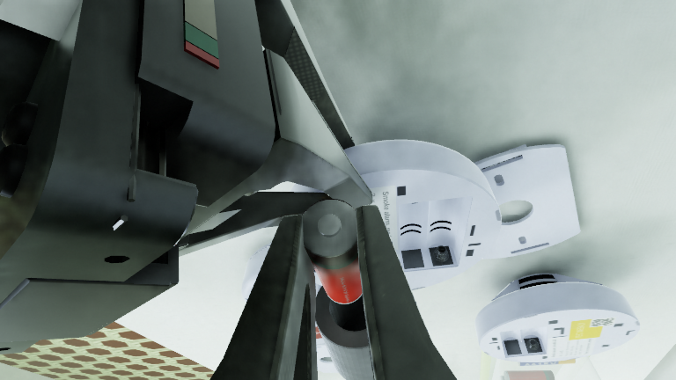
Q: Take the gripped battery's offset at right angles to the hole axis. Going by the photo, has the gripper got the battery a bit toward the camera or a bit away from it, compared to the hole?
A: A bit away from the camera, 4.5 mm.
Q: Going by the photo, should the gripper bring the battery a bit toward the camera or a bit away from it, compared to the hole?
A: A bit toward the camera, 4.5 mm.
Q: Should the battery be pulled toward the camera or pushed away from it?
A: pulled
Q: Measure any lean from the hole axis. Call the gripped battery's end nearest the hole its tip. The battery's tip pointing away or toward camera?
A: away
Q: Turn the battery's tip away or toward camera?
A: toward
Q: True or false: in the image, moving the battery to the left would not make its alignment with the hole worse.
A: False
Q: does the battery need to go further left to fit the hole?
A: no
